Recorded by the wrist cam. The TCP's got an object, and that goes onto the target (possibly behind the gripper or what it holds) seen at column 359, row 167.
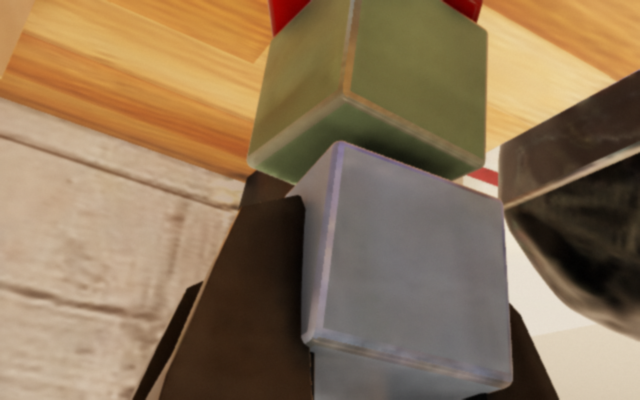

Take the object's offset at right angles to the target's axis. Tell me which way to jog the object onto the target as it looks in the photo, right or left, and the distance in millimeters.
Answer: Left, 2.9 millimeters
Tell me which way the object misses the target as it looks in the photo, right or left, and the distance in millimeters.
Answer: Right, 2.9 millimeters
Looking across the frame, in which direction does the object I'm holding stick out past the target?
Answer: To the right.
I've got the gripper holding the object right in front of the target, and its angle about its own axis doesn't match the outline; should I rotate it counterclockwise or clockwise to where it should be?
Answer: Rotate it 9° clockwise.
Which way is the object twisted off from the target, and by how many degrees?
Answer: Counterclockwise, 9°
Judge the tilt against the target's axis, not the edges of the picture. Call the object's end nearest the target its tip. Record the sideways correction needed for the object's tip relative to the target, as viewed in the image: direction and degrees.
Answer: Right, 4°
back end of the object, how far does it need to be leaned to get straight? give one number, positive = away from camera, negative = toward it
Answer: +7°
